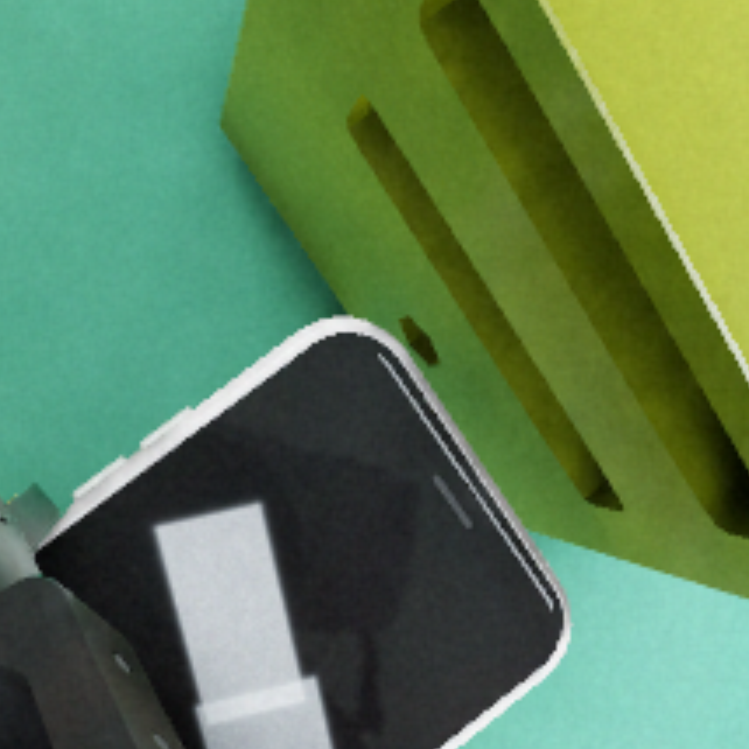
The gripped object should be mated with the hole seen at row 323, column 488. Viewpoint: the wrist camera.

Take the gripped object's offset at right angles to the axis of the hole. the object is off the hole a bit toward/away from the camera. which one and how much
away, 10 mm

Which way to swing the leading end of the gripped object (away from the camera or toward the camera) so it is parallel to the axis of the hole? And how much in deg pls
Away, 3°

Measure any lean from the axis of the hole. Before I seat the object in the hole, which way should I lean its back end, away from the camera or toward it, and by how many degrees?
Toward the camera, by 3 degrees.

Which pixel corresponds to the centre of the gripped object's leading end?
(480, 469)

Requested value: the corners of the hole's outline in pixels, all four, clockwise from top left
(363, 90), (629, 513), (585, 504), (341, 124)

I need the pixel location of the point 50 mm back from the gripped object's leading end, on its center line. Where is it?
(249, 646)

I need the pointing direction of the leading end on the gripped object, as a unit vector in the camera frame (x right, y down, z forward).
[0.79, -0.60, 0.06]

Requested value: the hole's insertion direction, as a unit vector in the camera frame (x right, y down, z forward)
[0.78, -0.61, 0.11]

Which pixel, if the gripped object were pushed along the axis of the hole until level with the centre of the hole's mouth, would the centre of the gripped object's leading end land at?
(537, 423)

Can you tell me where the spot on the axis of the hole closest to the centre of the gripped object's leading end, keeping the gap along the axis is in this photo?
(426, 371)
